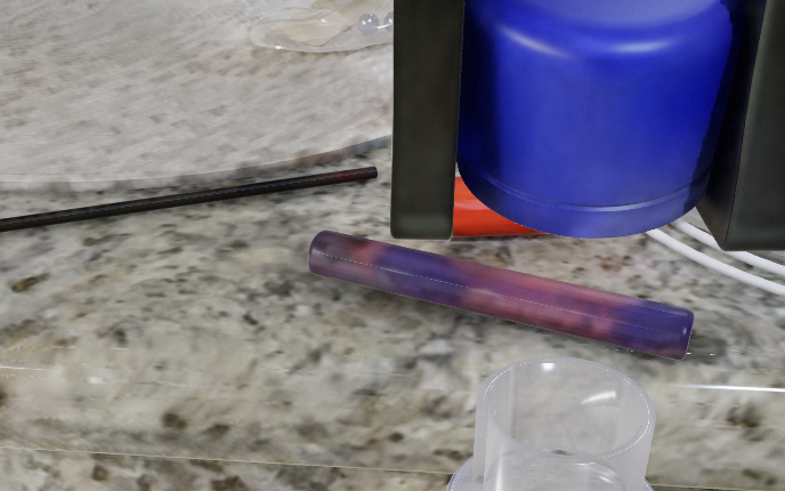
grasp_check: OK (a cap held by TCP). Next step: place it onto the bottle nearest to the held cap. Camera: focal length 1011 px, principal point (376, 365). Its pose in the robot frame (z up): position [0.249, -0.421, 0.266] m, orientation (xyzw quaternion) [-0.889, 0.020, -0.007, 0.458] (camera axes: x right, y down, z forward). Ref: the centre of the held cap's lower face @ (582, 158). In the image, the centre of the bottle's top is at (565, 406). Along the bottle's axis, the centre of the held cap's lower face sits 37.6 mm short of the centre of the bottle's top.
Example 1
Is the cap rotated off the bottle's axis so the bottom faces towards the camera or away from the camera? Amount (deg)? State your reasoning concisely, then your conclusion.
If it were straight, the cap would be seen about 66° from end-on
It's seen about 55° from end-on
Its rear end leans 66 - 55 = 11° towards the camera, so its bottom points away from the camera
Answer: 11° away
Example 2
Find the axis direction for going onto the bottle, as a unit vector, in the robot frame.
[0.00, 0.00, -1.00]
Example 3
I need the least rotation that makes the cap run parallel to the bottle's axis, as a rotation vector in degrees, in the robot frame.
[-11, 2, 0]
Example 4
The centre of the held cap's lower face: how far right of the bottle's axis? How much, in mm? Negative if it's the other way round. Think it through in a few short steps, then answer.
Bottom at (582, 158), bottle at (565, 406)
Gap along the axis ≈ 37.6 mm
Pushed straight on, it lands at (552, 403)
Its miss has a component of 12.5 px left
Scale that way ≈ 7.11 px/mm
Offset = 12.5 / 7.11 = 1.8 mm
Answer: -1.8
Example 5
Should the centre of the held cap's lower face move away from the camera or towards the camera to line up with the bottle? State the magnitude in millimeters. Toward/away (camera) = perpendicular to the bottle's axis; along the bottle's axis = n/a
0.2 mm towards
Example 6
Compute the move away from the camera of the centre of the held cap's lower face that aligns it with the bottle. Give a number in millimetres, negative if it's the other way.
-0.2
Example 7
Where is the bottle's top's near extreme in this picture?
(558, 463)
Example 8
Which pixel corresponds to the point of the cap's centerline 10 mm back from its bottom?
(591, 86)
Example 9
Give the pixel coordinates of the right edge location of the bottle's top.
(656, 417)
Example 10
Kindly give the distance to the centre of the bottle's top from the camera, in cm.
14.7 cm
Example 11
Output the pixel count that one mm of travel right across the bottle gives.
7.1
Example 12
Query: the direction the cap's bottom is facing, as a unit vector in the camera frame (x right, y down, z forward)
[0.04, 0.68, 0.73]
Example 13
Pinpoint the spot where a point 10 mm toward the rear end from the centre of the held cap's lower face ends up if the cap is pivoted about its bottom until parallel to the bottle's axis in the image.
(592, 78)
